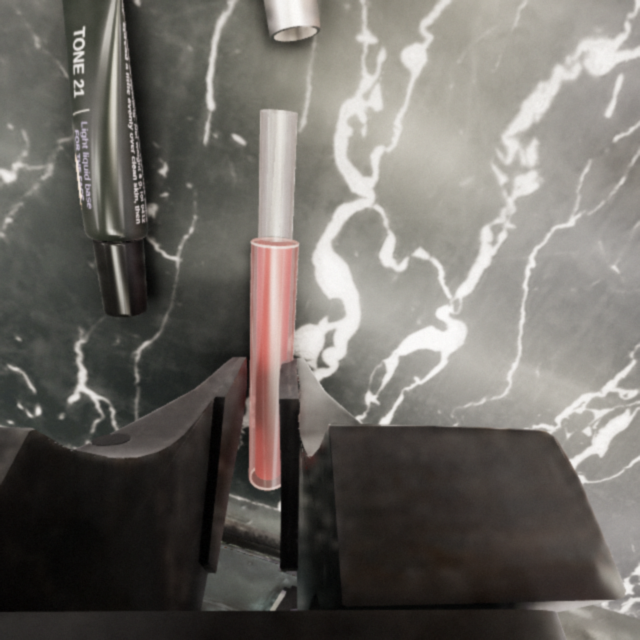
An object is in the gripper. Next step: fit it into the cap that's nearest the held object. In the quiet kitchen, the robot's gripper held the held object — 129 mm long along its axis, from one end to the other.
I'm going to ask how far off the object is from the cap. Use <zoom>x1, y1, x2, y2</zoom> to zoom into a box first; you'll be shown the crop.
<zoom>80, 0, 390, 310</zoom>
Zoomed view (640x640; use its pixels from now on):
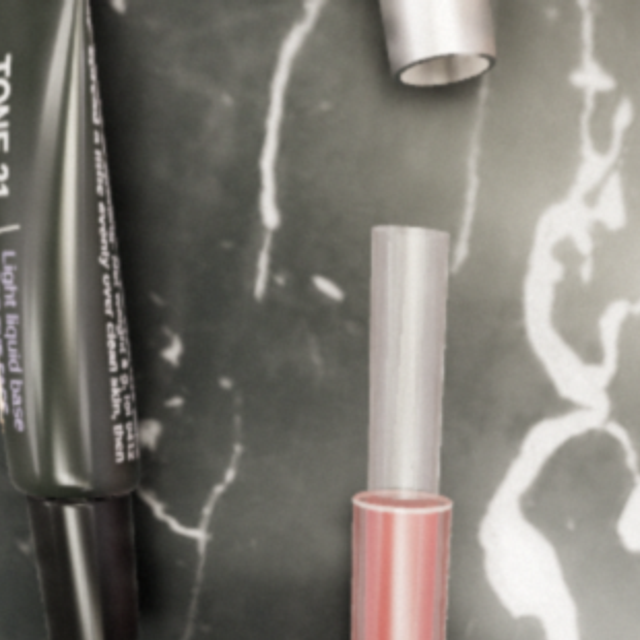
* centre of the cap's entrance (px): [444, 71]
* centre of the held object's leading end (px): [410, 231]
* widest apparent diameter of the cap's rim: 89 px
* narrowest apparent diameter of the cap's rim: 25 px
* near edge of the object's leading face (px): [408, 226]
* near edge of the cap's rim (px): [444, 57]
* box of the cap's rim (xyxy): [400, 55, 488, 85]
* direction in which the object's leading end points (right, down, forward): [0.07, -0.93, -0.35]
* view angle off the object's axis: 84°
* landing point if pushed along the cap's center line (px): [385, 75]
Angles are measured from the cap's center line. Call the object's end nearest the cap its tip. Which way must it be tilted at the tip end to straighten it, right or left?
left
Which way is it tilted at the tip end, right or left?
right
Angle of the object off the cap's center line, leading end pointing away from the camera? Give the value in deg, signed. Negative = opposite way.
0
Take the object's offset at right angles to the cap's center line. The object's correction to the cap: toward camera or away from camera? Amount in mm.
Away from camera, 2.4 mm.
